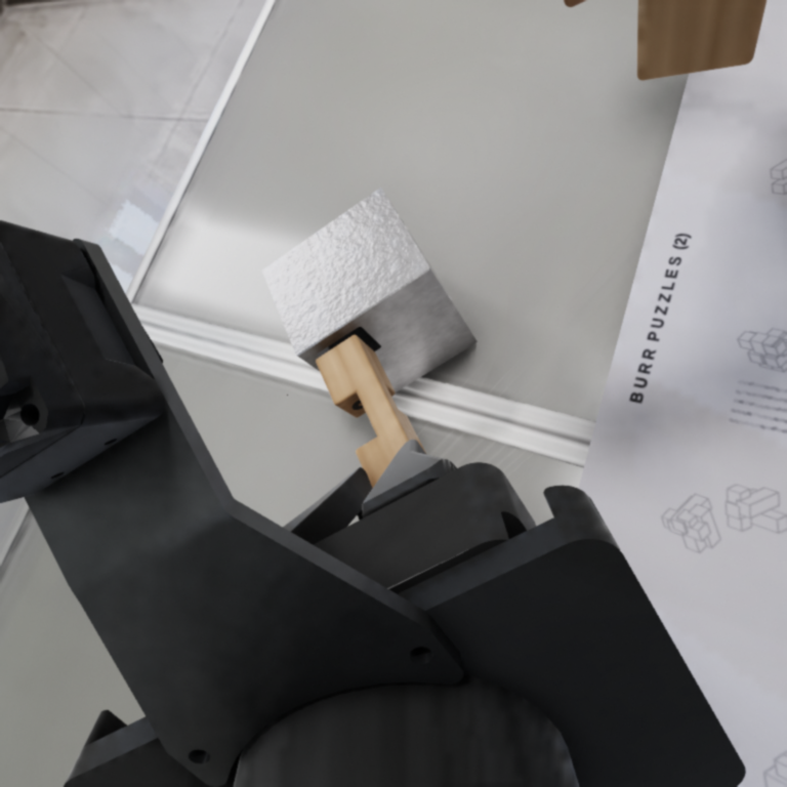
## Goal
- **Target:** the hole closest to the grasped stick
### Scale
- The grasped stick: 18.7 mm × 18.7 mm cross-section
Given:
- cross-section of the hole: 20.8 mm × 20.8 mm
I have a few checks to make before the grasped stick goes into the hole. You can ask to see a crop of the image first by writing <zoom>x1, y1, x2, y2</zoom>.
<zoom>280, 270, 490, 480</zoom>
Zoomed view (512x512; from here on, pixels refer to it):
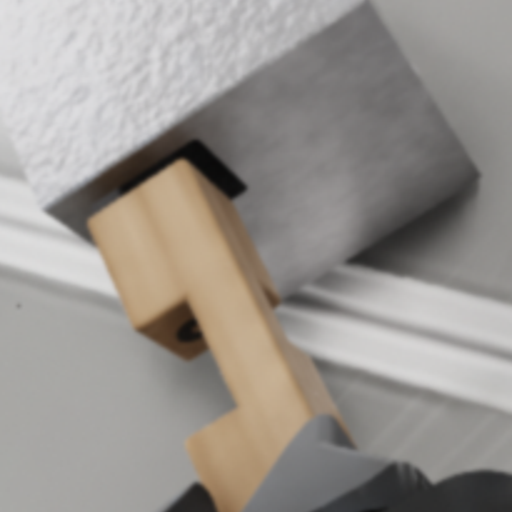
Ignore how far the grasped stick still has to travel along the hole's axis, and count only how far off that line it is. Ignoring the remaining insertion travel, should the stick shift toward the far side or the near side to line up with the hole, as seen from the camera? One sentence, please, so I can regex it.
It should shift toward the far side.
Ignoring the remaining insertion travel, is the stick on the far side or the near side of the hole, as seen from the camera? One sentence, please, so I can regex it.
It is on the near side.
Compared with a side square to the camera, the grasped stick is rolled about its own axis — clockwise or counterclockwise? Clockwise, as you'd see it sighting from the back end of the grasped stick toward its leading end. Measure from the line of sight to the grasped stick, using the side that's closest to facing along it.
Counterclockwise
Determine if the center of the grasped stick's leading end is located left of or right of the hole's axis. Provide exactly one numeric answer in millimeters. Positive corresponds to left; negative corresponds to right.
2
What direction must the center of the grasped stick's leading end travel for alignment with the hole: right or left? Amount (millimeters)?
Right, 2 mm
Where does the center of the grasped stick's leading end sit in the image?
(159, 208)
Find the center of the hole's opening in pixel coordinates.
(171, 198)
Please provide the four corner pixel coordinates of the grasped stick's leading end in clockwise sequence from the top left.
(82, 219), (182, 153), (232, 199), (139, 259)
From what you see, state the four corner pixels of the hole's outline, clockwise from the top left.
(87, 208), (196, 137), (249, 188), (148, 253)
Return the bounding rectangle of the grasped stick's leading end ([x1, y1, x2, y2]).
[82, 153, 232, 259]
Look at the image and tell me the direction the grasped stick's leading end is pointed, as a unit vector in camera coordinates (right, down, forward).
[-0.40, -0.80, 0.45]
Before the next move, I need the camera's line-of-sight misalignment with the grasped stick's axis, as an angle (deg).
58 deg
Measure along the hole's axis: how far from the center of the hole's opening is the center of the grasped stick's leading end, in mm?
4 mm
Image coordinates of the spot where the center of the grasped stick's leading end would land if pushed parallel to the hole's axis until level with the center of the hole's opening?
(151, 191)
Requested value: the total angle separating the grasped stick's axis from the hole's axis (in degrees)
1 deg
